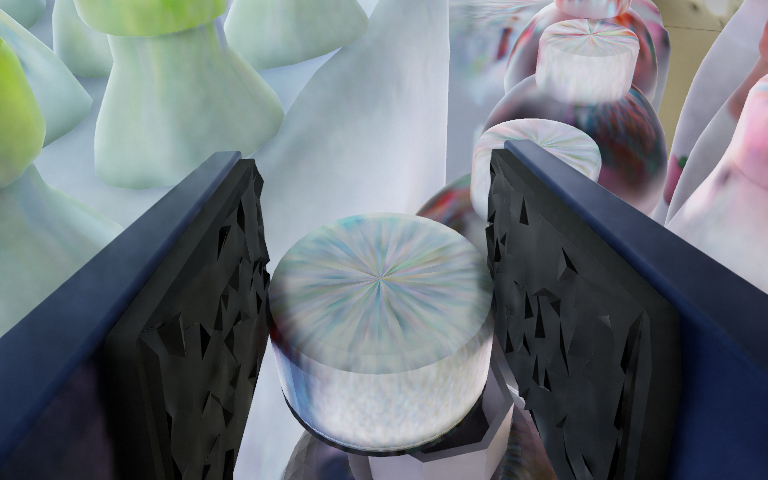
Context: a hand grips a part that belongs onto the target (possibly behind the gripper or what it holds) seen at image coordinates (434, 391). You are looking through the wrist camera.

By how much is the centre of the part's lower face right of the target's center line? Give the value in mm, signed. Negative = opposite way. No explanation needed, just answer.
-8.1

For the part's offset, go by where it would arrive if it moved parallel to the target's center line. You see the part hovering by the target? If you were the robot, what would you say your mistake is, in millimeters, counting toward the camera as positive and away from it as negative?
+2.9 mm

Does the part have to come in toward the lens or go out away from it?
out

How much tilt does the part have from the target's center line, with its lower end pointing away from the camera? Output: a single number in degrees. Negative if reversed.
1

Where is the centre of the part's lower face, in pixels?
[383, 362]

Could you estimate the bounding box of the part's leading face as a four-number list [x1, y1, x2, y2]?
[280, 287, 487, 456]

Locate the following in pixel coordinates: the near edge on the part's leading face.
[381, 457]

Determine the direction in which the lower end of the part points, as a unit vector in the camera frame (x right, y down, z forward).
[0.03, 0.75, 0.67]

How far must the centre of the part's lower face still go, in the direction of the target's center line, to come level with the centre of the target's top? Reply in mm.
11.6 mm

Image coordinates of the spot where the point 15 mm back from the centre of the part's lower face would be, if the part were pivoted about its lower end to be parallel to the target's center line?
[379, 293]

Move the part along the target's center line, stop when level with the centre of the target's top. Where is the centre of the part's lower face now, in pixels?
[386, 406]
